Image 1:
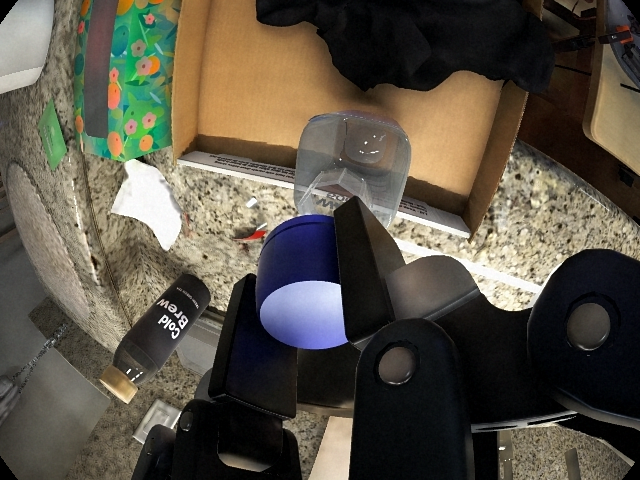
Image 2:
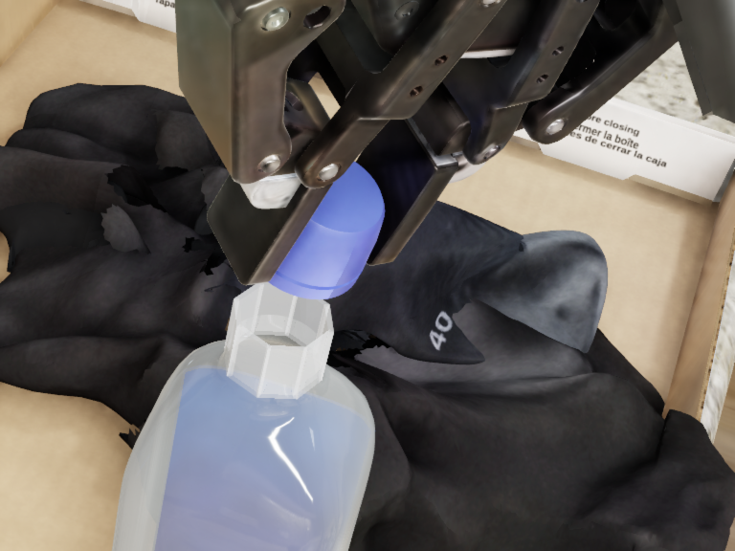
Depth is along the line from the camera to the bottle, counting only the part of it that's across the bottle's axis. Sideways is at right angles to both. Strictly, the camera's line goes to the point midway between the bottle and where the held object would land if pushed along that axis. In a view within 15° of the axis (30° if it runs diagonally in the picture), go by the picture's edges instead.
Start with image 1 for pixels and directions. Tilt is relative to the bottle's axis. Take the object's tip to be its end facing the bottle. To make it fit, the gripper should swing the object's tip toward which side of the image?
Right

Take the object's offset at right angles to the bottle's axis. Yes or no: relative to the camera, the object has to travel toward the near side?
Yes

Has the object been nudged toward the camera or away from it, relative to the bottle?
Away from it

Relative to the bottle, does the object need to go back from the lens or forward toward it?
Forward toward the lens, 3.5 mm.
